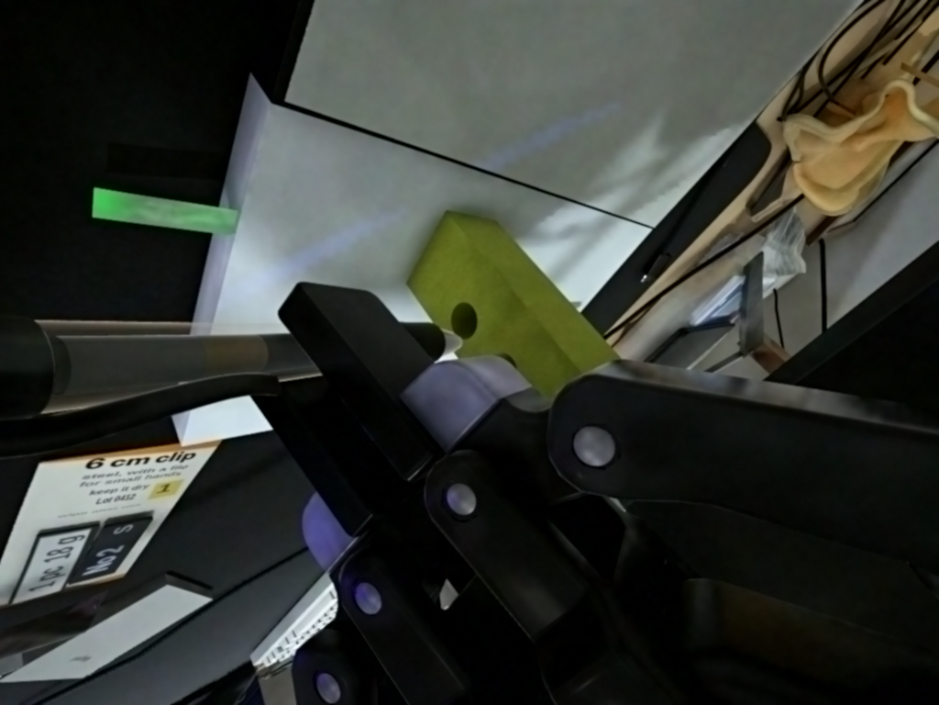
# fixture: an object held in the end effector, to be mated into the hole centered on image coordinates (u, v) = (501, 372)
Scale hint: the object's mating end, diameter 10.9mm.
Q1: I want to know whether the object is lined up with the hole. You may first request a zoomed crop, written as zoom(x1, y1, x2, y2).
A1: zoom(370, 230, 560, 420)
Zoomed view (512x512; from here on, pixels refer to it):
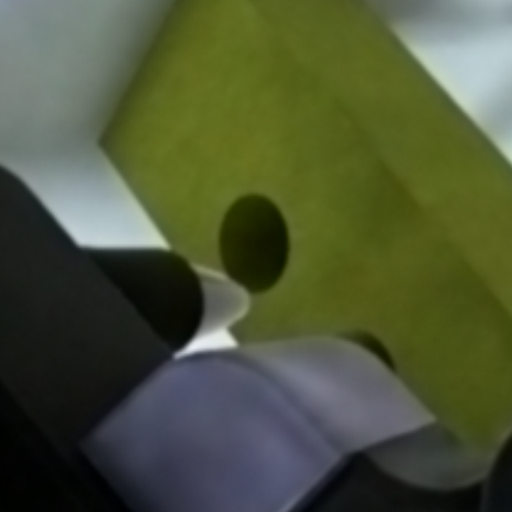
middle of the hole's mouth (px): (355, 382)
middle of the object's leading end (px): (235, 301)
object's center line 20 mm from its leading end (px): (145, 306)
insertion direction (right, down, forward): [0.69, -0.07, 0.72]
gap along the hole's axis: 14.2 mm
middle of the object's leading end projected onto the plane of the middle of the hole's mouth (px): (318, 294)
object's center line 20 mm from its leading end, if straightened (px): (95, 312)
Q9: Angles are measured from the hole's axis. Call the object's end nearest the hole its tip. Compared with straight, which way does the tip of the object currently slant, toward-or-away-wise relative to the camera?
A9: Away from the camera
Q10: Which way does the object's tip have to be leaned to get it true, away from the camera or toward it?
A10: Toward
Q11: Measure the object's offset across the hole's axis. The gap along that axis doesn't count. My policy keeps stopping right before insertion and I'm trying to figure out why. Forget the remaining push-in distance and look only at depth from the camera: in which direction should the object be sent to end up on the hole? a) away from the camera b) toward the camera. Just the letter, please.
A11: b
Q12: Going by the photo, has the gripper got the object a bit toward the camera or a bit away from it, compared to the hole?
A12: A bit away from the camera, 4.1 mm.
